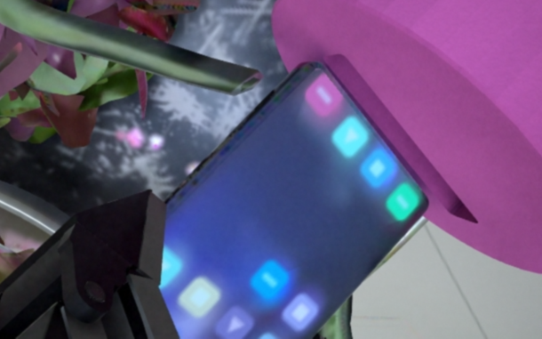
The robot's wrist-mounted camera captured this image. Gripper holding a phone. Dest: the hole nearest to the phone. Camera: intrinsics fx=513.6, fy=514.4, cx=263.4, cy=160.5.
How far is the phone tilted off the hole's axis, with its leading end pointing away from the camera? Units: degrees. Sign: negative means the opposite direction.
1

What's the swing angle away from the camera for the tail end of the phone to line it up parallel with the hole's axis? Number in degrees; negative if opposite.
1

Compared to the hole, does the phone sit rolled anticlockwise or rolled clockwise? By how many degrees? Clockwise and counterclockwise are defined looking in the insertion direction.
clockwise, 5°

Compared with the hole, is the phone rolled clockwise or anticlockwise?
clockwise
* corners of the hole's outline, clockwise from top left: (321, 56), (342, 53), (480, 225), (450, 214)

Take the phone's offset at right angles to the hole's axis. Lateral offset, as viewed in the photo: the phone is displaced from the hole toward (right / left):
Left

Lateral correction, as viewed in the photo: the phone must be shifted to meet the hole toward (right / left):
Right
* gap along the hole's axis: 2.8 mm
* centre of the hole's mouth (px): (402, 142)
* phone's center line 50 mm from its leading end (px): (266, 246)
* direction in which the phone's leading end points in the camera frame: [0.69, -0.71, 0.13]

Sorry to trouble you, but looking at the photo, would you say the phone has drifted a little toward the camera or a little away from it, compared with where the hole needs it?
away
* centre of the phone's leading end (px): (372, 133)
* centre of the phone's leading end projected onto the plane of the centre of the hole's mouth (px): (378, 127)
